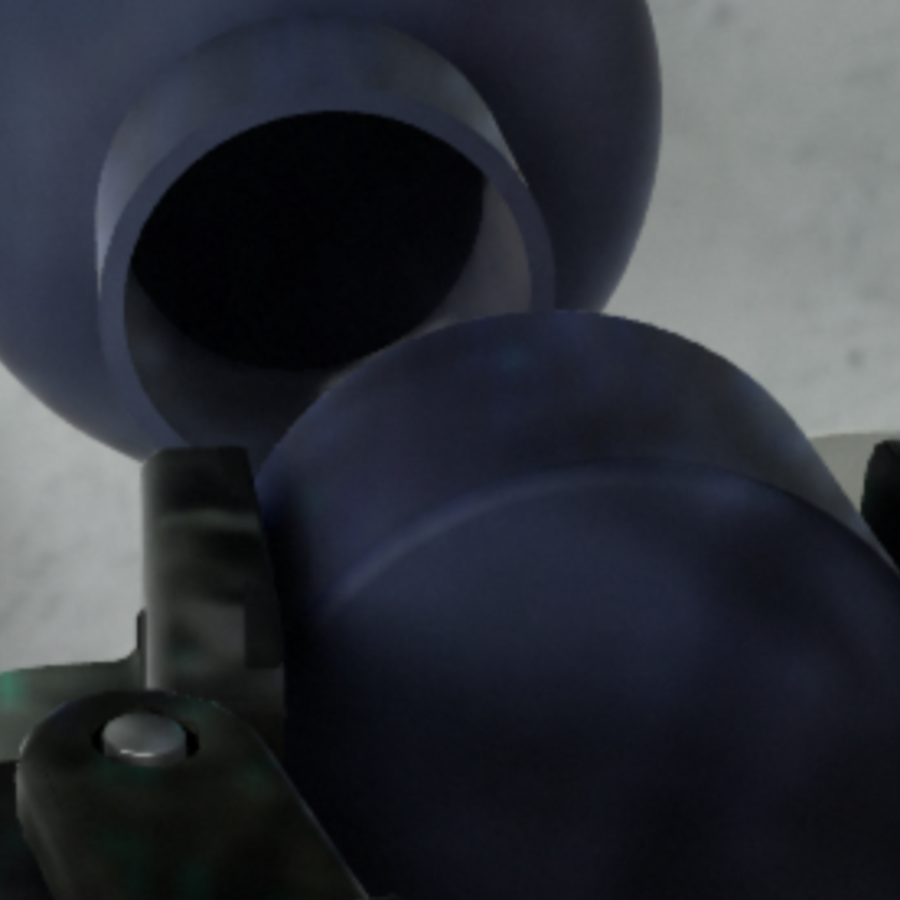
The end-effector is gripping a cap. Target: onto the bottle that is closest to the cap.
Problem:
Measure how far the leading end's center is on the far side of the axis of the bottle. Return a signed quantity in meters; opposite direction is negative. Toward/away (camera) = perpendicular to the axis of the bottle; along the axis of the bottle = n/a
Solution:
0.011

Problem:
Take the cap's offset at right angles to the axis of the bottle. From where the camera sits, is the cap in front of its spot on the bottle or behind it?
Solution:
behind

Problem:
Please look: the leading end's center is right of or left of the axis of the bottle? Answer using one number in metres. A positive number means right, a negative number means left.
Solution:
0.008

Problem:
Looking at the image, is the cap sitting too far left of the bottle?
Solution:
No

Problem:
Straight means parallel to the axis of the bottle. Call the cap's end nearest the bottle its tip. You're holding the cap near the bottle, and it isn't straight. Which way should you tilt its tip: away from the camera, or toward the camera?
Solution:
toward

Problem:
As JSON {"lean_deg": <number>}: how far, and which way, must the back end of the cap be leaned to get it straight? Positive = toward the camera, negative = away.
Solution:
{"lean_deg": -2}
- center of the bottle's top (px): x=326, y=306
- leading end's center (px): x=528, y=596
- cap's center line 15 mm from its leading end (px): x=566, y=698
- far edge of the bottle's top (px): x=387, y=503
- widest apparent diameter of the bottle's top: 465 px
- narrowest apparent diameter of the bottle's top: 420 px
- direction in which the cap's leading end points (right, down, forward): [0.03, -0.38, 0.92]
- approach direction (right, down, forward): [0.02, -0.42, 0.91]
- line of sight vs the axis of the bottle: 22°
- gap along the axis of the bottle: 0.035 m
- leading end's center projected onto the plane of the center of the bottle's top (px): x=458, y=393
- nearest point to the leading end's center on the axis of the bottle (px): x=373, y=496
